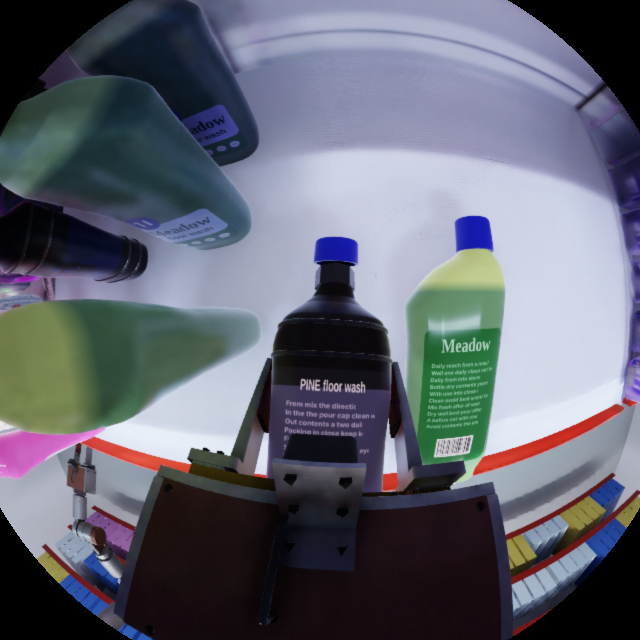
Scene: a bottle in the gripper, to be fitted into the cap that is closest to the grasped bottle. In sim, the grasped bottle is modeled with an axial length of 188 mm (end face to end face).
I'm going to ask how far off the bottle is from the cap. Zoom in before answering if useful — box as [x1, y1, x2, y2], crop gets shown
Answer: [260, 230, 450, 420]
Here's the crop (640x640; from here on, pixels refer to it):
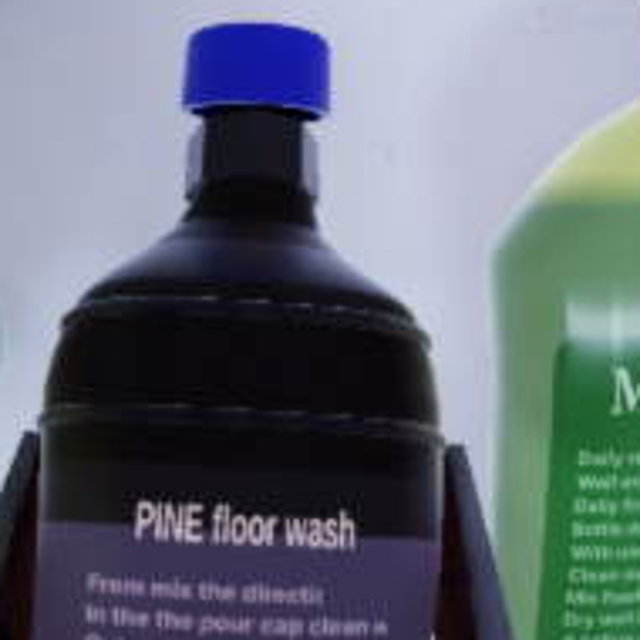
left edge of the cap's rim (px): (189, 111)
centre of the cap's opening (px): (255, 114)
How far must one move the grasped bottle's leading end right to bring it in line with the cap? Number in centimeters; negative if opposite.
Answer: 0.0
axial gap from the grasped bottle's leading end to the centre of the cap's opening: 0.7 cm
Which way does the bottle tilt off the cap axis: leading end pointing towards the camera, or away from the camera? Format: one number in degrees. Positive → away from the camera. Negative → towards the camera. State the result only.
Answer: 23
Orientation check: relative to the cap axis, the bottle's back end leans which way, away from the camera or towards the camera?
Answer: towards
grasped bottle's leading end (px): (253, 142)
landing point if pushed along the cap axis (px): (254, 110)
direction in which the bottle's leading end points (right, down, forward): [0.06, -0.95, 0.32]
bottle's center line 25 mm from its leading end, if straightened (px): (248, 261)
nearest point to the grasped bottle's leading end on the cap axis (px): (254, 144)
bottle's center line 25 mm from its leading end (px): (248, 252)
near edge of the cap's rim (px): (256, 103)
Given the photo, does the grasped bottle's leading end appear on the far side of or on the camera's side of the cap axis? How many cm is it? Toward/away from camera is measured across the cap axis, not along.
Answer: Hard to tell from this view: somewhere between 1.0 cm to the camera's side and 1.1 cm to the far side. A closer look or another angle would help.
